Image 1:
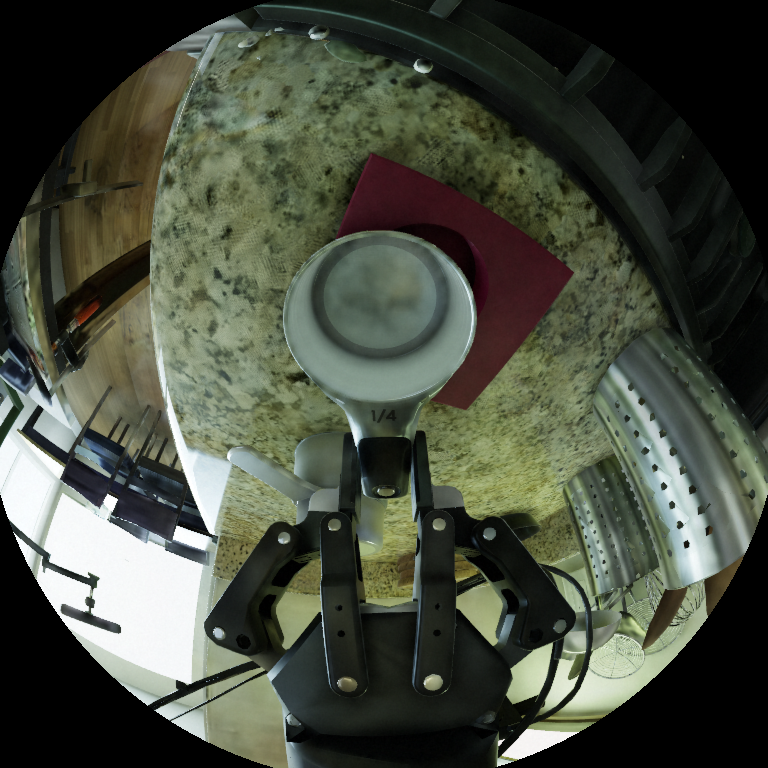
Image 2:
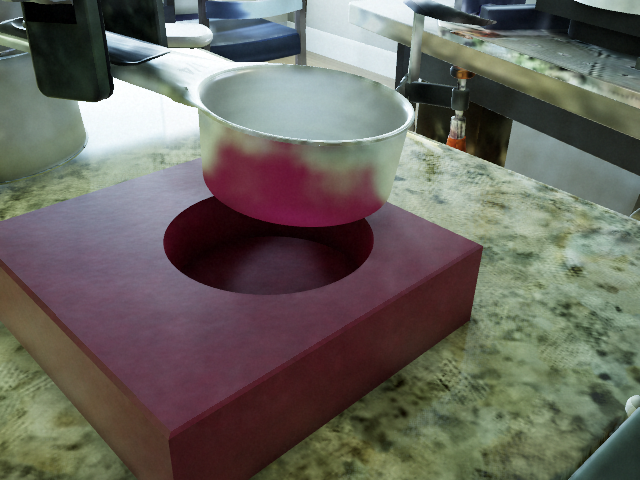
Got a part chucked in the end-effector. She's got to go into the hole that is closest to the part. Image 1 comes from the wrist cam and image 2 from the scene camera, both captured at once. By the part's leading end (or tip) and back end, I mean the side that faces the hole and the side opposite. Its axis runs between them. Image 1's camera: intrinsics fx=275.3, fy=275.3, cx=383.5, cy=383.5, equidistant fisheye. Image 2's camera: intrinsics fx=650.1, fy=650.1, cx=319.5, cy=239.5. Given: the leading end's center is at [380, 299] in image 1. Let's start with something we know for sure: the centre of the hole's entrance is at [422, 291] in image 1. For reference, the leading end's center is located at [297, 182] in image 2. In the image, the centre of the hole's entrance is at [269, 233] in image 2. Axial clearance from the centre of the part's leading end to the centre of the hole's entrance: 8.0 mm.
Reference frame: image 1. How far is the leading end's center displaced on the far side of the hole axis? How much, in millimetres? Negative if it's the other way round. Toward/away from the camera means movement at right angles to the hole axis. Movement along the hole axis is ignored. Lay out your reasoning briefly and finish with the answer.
Image 1: leading end at [380, 299], hole at [422, 291]
Image 2: leading end at [297, 182], hole at [269, 233]
Let g be the gap along the axis, d the offset away from image 1's camera, and s the offset to the right in image 1
s ≈ -17.0 mm
In image 1 it looks -2.8 mm out along the axis: 0.44 g + 0.89 d + 0.15 s = -2.8
In image 2 it looks 14.7 mm out along the axis: 0.86 g + 0.13 d - 0.49 s = 14.7
Solving: g = 8.1 mm, d = -4.3 mm
Answer: -4.3

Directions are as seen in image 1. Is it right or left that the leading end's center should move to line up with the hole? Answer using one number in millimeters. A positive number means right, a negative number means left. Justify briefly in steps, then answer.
Leading end at [380, 299], hole at [422, 291]
Gap along the axis ≈ 8.0 mm
Pushed straight in, it lands at [379, 291]
Its miss has a component of 41.9 px left
Scale that way ≈ 2.46 px/mm
Offset = 41.9 / 2.46 = 17.0 mm
Answer: 17.0

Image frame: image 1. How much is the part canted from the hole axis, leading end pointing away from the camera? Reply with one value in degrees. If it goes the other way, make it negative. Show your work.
If it were straight, the part would be seen about 26° from end-on
It's seen about 21° from end-on
Its back end leans 26 - 21 = 5° towards the camera, so its leading end points away from the camera
Answer: 5
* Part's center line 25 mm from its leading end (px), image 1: [379, 330]
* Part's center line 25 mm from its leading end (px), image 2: [305, 100]
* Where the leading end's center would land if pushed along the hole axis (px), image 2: [297, 207]
